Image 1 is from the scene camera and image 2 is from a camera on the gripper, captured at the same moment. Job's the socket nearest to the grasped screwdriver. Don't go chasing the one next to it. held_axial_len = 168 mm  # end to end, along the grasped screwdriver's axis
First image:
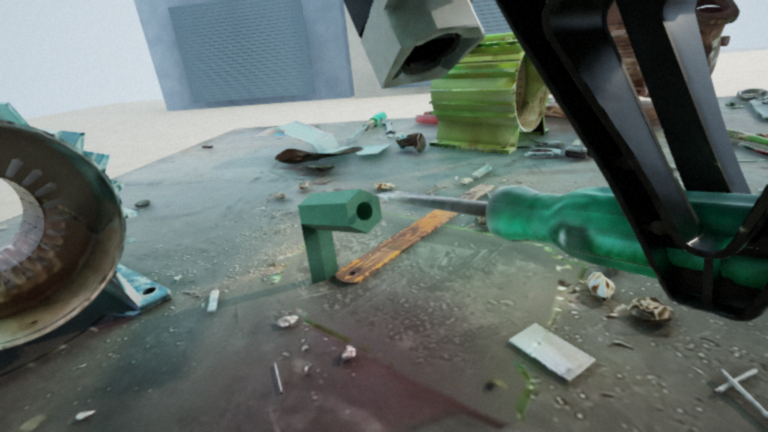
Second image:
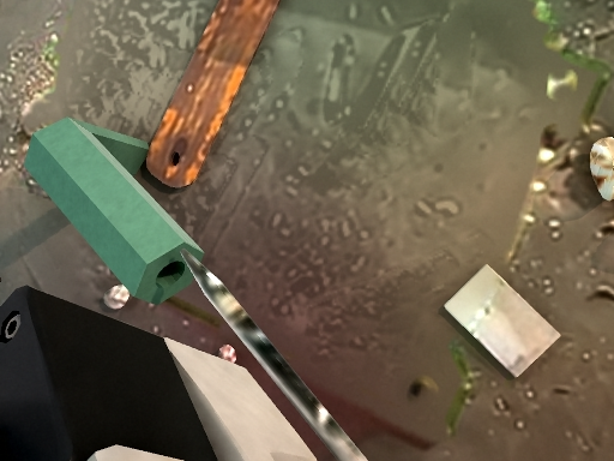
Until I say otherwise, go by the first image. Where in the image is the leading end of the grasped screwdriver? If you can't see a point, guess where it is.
(378, 194)
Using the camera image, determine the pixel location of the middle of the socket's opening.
(364, 211)
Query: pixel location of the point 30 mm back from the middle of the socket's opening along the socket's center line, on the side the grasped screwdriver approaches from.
(399, 210)
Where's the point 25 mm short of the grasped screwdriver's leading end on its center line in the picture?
(405, 198)
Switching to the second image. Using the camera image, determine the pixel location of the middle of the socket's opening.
(170, 274)
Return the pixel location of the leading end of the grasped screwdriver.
(182, 250)
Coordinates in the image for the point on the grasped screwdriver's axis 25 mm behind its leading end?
(239, 320)
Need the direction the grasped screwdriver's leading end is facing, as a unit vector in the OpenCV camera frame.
[-0.63, -0.69, 0.36]
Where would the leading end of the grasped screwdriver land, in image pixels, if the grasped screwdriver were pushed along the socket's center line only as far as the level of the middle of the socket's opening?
(177, 244)
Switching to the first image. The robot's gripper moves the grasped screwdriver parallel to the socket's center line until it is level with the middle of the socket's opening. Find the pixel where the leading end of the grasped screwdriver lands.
(376, 194)
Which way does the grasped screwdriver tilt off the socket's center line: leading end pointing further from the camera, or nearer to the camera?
Further
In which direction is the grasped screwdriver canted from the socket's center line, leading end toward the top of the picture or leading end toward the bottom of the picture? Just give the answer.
Up
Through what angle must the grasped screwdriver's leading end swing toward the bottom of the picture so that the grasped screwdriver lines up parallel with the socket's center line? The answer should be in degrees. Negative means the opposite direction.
6
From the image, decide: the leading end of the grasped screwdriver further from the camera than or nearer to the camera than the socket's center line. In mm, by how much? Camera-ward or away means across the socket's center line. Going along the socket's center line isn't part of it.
7.3 mm further
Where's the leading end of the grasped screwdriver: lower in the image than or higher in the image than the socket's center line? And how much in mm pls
8.2 mm higher
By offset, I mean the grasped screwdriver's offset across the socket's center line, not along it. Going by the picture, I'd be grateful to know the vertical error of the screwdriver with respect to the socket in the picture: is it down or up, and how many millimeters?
Up, 8.2 mm
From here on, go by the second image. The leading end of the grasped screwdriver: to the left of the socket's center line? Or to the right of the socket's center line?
Right
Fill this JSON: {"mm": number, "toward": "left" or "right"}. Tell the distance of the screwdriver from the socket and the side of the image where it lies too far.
{"mm": 6.6, "toward": "right"}
